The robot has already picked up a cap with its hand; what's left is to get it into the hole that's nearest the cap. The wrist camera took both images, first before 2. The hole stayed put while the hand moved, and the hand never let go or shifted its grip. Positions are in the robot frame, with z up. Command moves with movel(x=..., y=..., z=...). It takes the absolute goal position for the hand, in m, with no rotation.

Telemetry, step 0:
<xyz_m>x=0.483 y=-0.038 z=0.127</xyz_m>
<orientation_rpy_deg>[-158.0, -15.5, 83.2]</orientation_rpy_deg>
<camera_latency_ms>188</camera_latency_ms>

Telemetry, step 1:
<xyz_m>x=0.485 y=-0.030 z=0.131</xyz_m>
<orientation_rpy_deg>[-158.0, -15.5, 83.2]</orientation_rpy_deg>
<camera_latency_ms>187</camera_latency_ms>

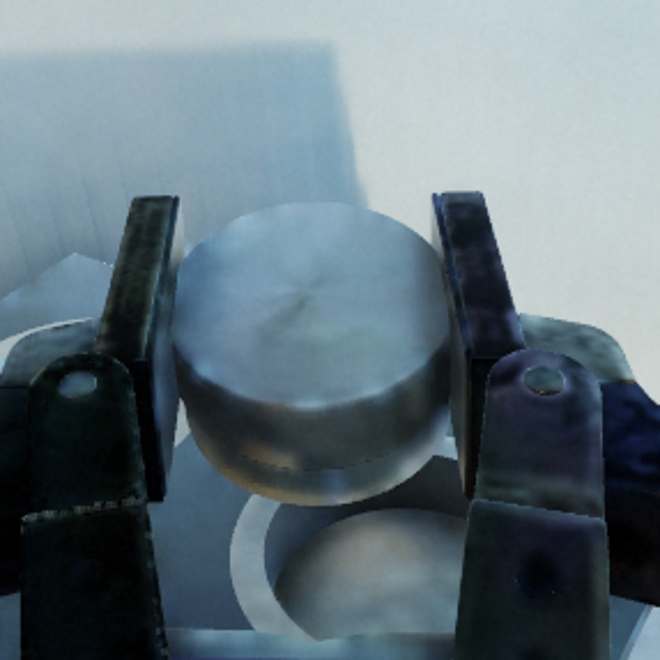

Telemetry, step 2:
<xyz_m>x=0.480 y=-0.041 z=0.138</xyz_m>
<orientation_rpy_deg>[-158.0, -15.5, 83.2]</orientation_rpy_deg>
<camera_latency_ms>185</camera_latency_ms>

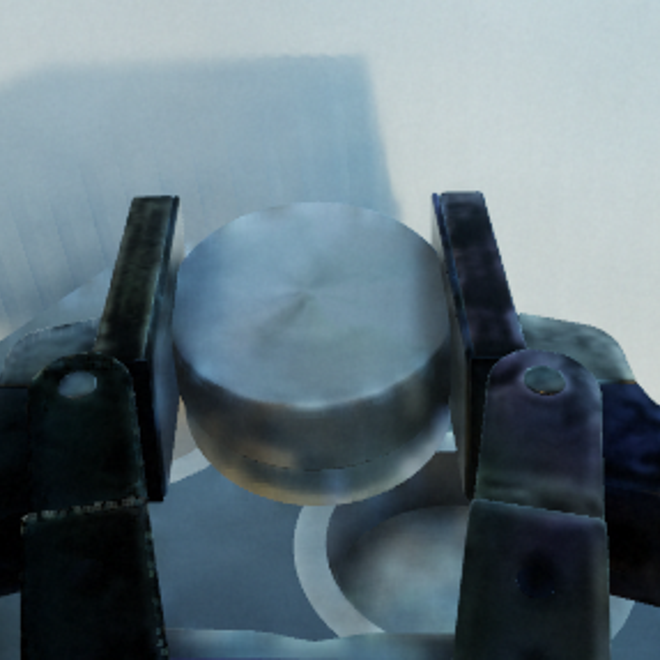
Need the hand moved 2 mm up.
movel(x=0.480, y=-0.041, z=0.140)
